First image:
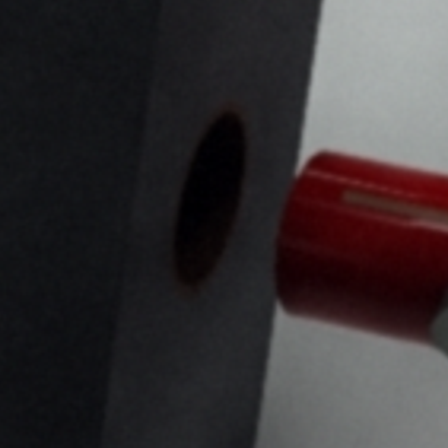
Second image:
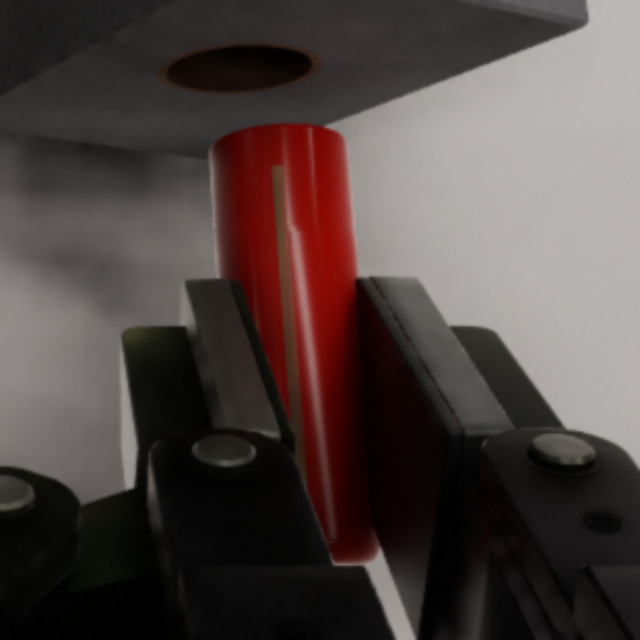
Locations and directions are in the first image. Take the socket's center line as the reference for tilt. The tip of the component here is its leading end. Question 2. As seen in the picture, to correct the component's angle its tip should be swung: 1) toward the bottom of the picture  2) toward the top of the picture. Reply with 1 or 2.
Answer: 2
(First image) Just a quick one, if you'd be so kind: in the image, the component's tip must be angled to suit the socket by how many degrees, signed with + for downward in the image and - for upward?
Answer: -2°
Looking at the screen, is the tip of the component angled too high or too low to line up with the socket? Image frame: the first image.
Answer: Too low
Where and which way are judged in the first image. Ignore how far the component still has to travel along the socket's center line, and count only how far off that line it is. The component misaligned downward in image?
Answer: Yes
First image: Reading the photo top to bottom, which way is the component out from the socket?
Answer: Toward the bottom
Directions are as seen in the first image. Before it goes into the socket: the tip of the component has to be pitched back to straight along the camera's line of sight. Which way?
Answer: Toward the lens
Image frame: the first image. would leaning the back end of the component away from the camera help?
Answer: yes
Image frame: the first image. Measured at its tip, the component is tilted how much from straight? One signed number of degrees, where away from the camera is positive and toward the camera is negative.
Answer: +3°
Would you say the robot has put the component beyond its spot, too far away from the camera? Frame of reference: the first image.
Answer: Yes
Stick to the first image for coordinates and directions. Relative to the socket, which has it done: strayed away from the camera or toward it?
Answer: away
